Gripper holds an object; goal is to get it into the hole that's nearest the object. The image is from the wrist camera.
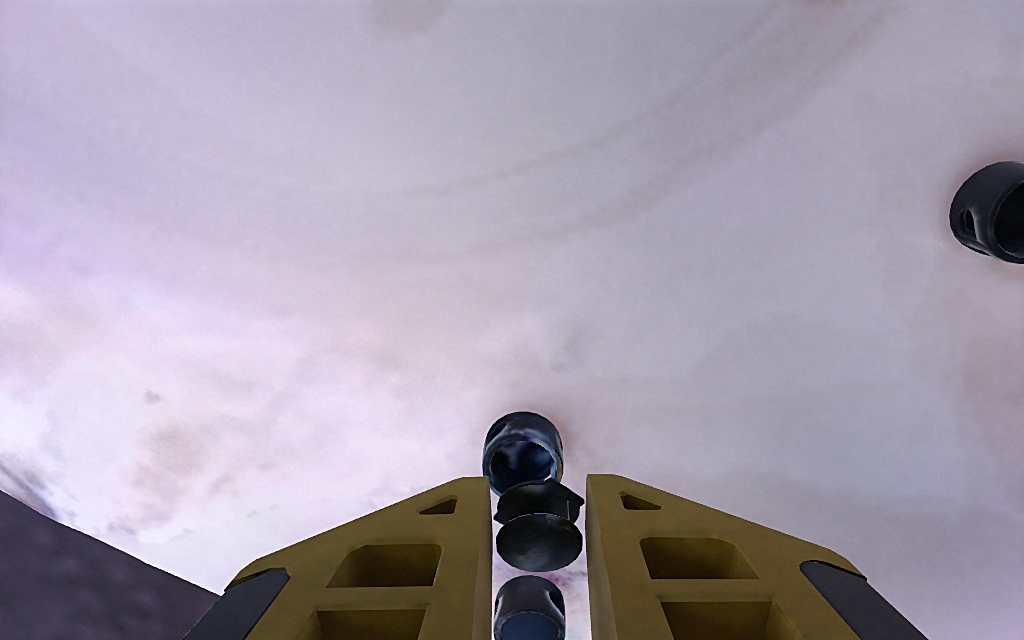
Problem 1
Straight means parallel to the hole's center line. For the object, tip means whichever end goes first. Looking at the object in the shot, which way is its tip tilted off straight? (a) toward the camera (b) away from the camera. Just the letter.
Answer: a

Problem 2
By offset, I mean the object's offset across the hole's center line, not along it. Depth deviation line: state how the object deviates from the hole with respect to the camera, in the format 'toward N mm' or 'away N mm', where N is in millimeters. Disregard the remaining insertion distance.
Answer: toward 8.5 mm

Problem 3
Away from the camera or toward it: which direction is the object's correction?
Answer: Away from the camera.

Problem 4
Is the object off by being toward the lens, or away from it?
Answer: Toward the lens, 8.5 mm.

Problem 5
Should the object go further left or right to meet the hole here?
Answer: left
